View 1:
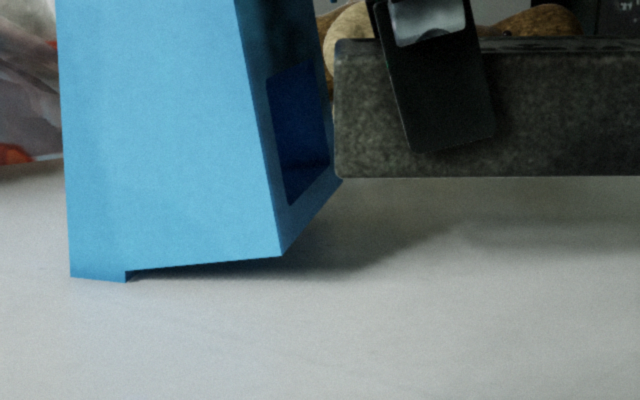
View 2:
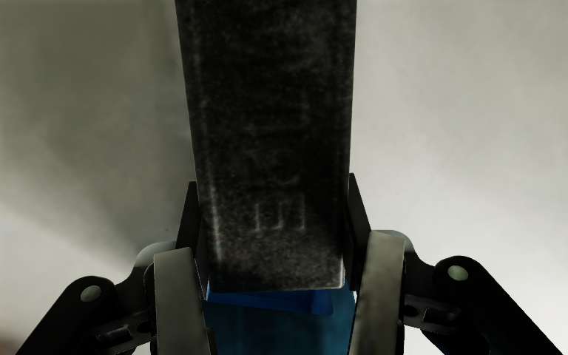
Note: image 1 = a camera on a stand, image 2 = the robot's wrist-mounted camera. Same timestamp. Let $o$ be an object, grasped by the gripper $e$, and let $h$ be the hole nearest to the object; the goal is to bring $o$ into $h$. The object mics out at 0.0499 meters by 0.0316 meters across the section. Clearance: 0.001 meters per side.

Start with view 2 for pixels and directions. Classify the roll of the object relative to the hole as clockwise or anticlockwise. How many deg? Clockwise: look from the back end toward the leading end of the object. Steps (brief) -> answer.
Across its leading end, its midline runs from (214, 270) to (337, 265)
Matched to the hole, that would run from (214, 270) to (337, 266)
So it's rolled about 1° anticlockwise
Answer: 1° anticlockwise

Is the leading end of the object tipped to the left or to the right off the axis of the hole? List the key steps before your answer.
Leading end at (276, 268)
50 mm back along its center line: (272, 151)
If it were straight, that would be at (302, 162)
The difference has a component of 32.7 px to the left
At about 2.9 px/mm, that's 32.7 / 2.9 = 11.3 mm
Its back end leans asin(11.3 / 50) = 13° that way, so its leading end points to the right
Answer: right

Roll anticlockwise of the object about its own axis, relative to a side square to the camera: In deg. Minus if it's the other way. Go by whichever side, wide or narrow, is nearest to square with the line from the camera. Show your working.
Across its leading end, its midline runs from (214, 270) to (337, 265)
Square to the camera, that would run from (214, 270) to (337, 265)
So it's rolled about 0°
Answer: 0

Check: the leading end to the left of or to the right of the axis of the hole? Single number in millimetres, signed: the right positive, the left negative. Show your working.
Leading end at (276, 268), hole at (270, 276)
Gap along the axis ≈ 10.7 mm
Pushed straight in, it lands at (272, 286)
Its miss has a component of 3.6 px to the right
Scale that way ≈ 2.37 px/mm
Offset = 3.6 / 2.37 = 1.5 mm
Answer: 1.5

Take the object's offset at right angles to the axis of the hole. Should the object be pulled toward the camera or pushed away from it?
pushed

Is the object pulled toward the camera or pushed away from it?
pulled

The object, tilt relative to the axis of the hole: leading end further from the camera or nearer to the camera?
nearer

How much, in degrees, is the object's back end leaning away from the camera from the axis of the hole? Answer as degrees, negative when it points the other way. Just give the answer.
7

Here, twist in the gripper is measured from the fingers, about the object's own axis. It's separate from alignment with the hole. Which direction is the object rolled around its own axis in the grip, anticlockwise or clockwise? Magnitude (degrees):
0°
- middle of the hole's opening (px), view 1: (301, 126)
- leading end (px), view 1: (334, 103)
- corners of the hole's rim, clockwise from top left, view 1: (264, 79), (312, 57), (330, 163), (288, 208)
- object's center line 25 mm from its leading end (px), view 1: (425, 102)
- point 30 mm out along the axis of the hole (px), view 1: (406, 112)
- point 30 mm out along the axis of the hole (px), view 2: (283, 222)
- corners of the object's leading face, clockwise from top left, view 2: (219, 248), (331, 244), (344, 290), (209, 297)
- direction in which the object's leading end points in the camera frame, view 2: [0.02, 0.92, 0.40]
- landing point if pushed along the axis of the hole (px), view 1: (297, 108)
